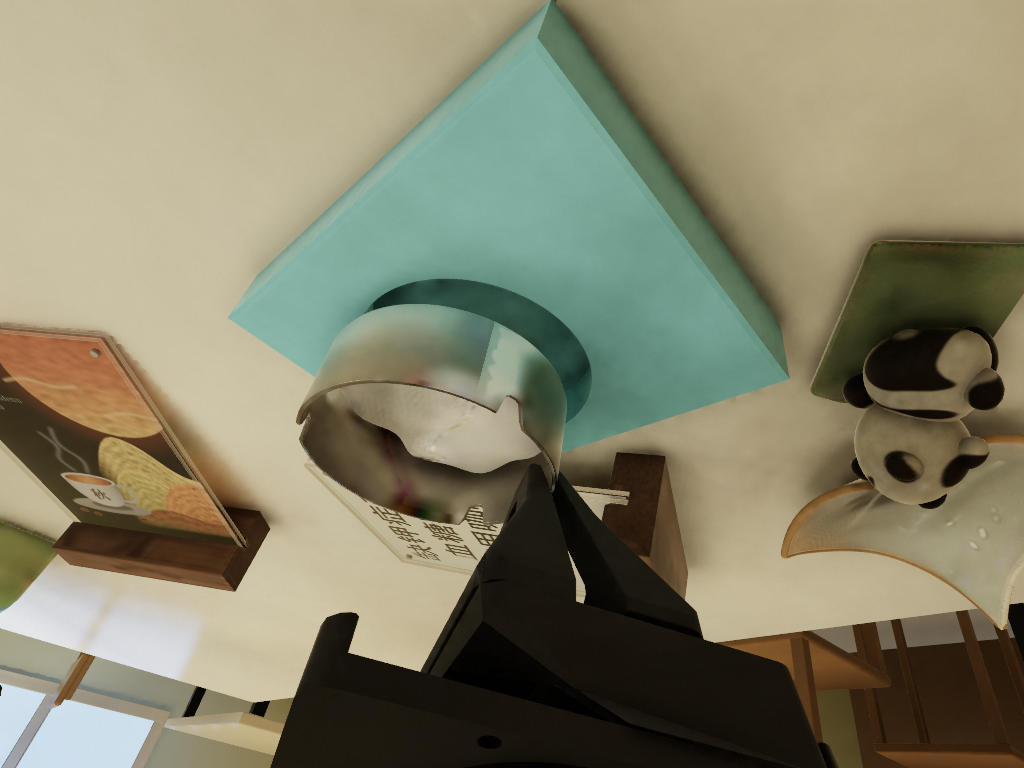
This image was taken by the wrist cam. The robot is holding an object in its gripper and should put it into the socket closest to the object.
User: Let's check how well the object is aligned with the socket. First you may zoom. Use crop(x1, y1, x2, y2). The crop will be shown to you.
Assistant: crop(200, 70, 700, 570)
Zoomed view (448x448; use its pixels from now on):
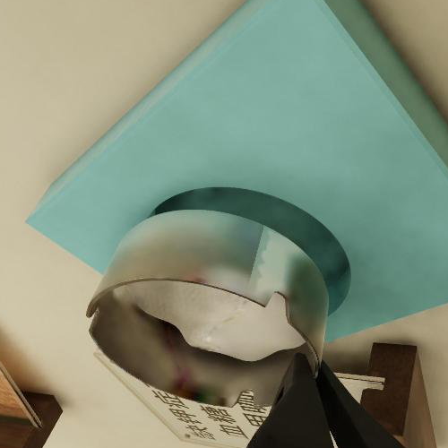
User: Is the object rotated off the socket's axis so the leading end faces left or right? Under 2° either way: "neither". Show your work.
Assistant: Leading end at [222, 286]
30 mm back along its center line: [202, 353]
If it were straight, that would be at [201, 353]
The difference has a component of 0.6 px right
At about 2.91 px/mm, that's 0.6 / 2.91 = 0.2 mm
Its rear end leans asin(0.2 / 30) = 0° that way
Answer: neither
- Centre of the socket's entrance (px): [244, 269]
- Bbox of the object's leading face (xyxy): [119, 207, 328, 344]
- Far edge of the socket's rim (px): [226, 324]
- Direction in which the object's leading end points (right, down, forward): [0.17, -0.77, 0.62]
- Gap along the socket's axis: 10.8 mm
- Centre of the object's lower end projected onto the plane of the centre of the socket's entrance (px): [229, 265]
